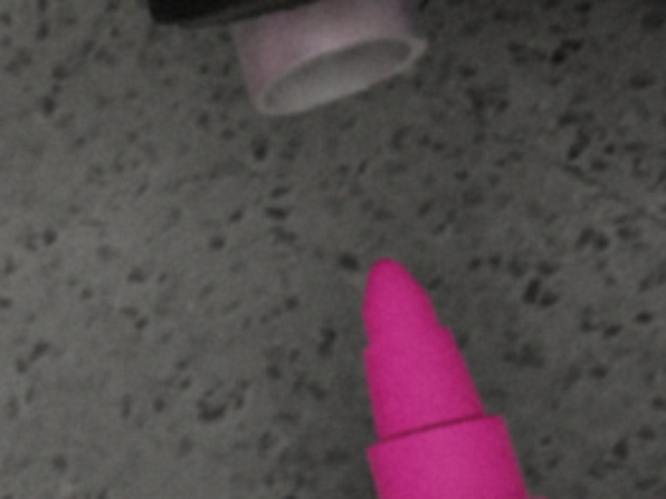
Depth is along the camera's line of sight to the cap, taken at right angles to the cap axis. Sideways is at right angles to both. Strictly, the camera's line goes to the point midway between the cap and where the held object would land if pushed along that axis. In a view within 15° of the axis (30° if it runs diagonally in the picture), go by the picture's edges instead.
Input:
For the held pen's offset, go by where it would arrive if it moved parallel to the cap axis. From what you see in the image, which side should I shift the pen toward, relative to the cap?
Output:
The right
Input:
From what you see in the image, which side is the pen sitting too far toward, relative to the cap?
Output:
The left
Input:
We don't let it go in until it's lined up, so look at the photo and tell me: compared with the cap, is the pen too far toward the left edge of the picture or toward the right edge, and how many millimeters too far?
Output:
Toward the left edge, 1 mm
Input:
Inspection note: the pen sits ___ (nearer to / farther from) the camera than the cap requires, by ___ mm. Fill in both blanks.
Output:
Farther from, 8 mm
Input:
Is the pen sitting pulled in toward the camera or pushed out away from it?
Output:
Pushed out away from the camera, 8 mm.
